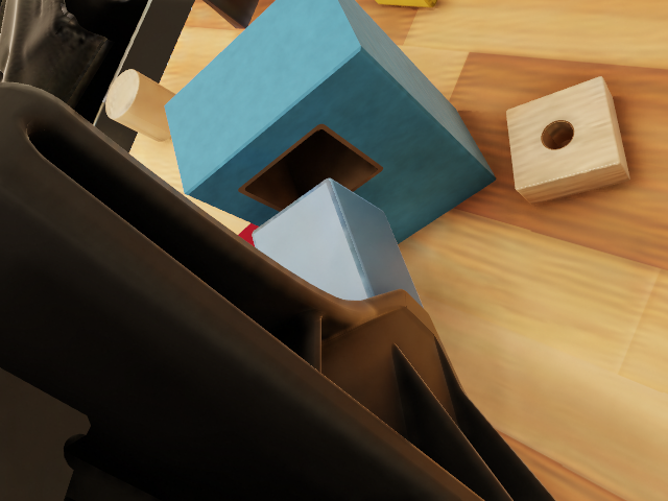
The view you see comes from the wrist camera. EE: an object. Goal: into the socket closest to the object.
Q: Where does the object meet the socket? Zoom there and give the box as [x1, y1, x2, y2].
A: [110, 80, 410, 380]
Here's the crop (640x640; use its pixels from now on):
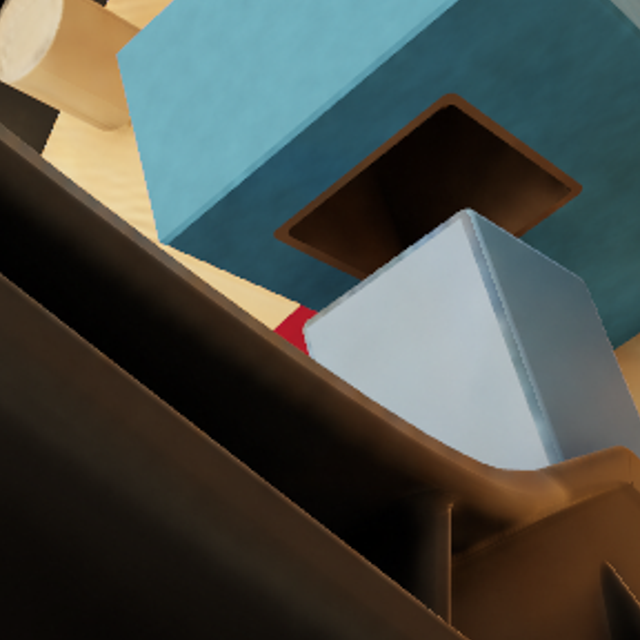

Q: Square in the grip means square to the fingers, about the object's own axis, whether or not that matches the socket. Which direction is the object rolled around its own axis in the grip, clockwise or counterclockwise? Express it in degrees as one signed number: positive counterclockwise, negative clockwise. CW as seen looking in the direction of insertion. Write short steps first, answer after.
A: Across its leading end, its midline runs from (367, 352) to (529, 241)
Square in the fingers, that would run from (366, 351) to (530, 242)
So it's rolled about 1° counterclockwise
Final answer: +1

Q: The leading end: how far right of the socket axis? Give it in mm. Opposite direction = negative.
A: -2.5

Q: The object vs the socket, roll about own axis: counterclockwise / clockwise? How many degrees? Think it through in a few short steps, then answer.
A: Across its leading end, its midline runs from (367, 352) to (529, 241)
Matched to the socket, that would run from (368, 352) to (529, 241)
So it's rolled about 0°
Final answer: 0°

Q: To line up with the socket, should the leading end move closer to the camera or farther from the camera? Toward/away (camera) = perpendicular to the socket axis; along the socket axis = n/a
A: closer

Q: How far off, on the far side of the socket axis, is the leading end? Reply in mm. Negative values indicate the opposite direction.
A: +1.9

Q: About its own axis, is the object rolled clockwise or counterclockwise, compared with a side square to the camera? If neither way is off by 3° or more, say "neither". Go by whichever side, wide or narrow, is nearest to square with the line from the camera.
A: counterclockwise

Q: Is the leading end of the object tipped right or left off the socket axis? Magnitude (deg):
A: 1° right

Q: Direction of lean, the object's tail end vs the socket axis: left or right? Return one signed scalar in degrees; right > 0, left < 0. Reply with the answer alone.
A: -1

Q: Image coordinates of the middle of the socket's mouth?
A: (433, 211)

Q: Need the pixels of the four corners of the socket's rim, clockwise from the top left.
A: (284, 233), (449, 101), (573, 190), (421, 301)

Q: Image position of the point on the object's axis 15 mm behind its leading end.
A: (478, 395)

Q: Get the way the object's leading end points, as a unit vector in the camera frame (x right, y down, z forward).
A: [-0.28, -0.82, 0.49]

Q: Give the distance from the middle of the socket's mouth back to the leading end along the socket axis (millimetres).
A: 12.5

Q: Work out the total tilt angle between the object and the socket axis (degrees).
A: 1
